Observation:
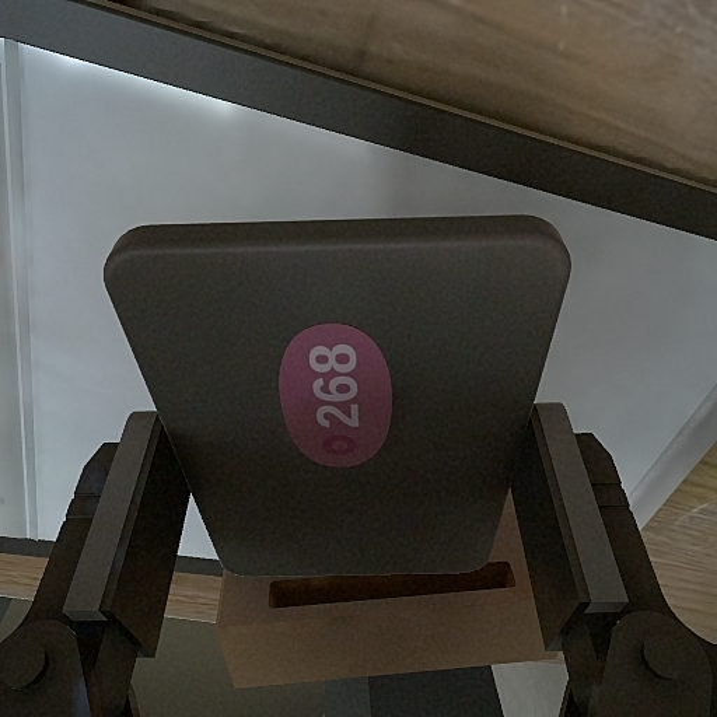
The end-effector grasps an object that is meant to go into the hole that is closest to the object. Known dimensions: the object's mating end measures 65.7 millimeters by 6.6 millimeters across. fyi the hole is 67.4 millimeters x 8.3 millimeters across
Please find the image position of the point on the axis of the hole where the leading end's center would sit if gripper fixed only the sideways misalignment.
(391, 551)
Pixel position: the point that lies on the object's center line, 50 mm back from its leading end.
(348, 444)
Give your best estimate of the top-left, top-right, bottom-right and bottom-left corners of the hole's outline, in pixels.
(269, 581), (508, 560), (517, 587), (267, 609)
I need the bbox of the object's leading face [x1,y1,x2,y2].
[237, 549, 476, 579]
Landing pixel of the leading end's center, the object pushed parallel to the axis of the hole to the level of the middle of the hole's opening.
(358, 597)
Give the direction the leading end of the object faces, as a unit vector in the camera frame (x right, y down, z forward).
[0.03, 0.72, 0.70]
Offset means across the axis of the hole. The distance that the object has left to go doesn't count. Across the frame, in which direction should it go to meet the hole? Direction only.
right
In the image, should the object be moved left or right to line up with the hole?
Right
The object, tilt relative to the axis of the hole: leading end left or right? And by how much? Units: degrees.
Left, 1°
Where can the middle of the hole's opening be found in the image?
(391, 584)
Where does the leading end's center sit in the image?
(356, 564)
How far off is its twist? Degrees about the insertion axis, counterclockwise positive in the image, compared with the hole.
-4
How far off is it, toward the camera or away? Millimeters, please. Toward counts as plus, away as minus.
+3.6 mm
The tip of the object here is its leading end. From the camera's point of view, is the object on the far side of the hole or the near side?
The near side
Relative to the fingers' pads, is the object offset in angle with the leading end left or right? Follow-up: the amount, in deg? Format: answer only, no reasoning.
0°
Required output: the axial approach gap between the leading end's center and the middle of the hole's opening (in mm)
14.5 mm
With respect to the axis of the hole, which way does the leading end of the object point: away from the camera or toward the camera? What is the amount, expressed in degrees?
Away, 9°
